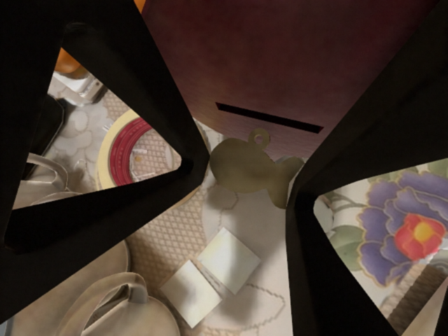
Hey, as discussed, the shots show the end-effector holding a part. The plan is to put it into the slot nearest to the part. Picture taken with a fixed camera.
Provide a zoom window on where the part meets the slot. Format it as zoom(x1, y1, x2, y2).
zoom(190, 60, 370, 240)
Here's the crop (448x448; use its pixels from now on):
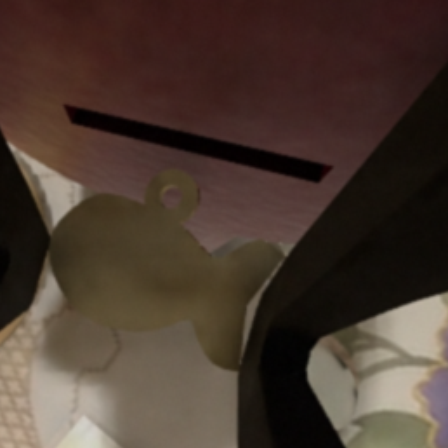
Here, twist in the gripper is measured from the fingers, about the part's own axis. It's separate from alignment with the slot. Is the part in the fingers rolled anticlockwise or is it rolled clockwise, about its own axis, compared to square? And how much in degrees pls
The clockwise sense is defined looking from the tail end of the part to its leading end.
10° anticlockwise
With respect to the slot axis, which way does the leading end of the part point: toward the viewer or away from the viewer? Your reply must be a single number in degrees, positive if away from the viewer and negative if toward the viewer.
-14
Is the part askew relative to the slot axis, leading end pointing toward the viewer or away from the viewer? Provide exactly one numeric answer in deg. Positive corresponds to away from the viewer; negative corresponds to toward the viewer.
-14
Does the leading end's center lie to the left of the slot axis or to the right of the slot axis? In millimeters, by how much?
1 mm right
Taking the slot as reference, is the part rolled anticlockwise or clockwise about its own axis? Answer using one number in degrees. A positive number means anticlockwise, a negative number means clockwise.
11
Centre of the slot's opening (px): (186, 142)
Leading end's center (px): (180, 171)
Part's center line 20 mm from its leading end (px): (145, 282)
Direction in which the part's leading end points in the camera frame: [0.28, -0.95, -0.14]
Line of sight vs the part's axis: 82°
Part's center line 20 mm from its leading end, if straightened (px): (142, 281)
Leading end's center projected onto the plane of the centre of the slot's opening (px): (190, 142)
